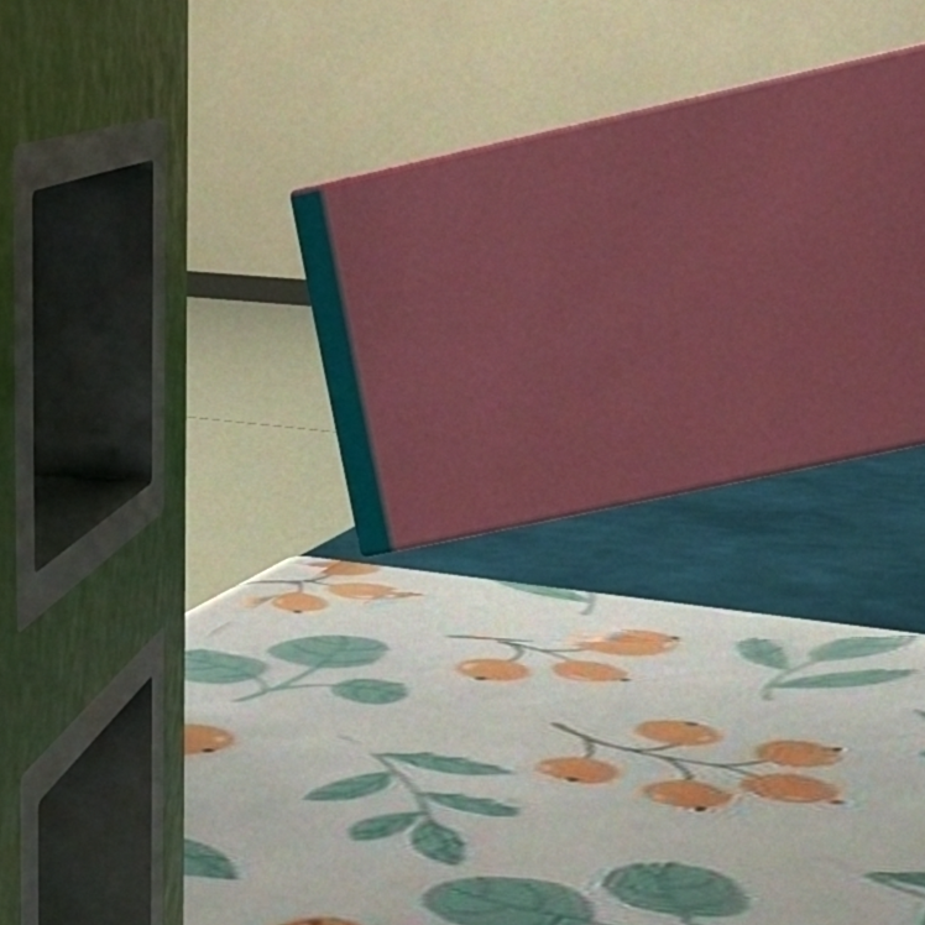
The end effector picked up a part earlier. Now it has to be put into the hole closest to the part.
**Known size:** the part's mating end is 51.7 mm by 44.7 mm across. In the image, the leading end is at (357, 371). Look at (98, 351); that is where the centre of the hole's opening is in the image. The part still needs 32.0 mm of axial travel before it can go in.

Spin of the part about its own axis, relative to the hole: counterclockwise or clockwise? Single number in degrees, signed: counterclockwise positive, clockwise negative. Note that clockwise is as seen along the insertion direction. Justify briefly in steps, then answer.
Across its leading end, its midline runs from (321, 203) to (393, 540)
Matched to the hole, that would run from (317, 203) to (396, 536)
So it's rolled about 8° clockwise
=> -8
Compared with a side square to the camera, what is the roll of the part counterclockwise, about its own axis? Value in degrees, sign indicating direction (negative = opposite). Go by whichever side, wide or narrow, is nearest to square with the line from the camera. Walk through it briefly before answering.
Across its leading end, its midline runs from (321, 203) to (393, 540)
Square to the camera, that would run from (320, 202) to (393, 539)
So it's rolled about 1° clockwise
=> -1
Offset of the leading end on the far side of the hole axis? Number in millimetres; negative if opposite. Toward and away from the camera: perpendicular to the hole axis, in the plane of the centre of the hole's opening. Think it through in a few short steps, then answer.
Leading end at (357, 371), hole at (98, 351)
Gap along the axis ≈ 32.0 mm
Pushed straight in, it lands at (119, 360)
Its miss has a component of 21.2 px to the far side
Scale that way ≈ 2.18 px/mm
Offset = 21.2 / 2.18 = 9.7 mm
=> 9.7
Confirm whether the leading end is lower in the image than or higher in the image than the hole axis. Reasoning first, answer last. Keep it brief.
Leading end at (357, 371), hole at (98, 351)
Gap along the axis ≈ 32.0 mm
Pushed straight in, it lands at (119, 360)
Its miss has a component of 7.6 px toward the bottom of the picture
Scale that way ≈ 7.71 px/mm
Offset = 7.6 / 7.71 = 1.0 mm
=> lower
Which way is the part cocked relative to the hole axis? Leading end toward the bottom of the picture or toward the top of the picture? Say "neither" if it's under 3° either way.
down
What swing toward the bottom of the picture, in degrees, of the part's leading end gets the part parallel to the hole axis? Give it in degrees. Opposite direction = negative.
-15
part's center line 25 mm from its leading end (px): (546, 330)
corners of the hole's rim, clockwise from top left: (30, 188), (153, 159), (152, 482), (34, 574)
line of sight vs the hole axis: 73°
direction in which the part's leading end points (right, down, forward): [-0.96, 0.20, 0.19]
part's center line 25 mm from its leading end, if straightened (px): (550, 381)
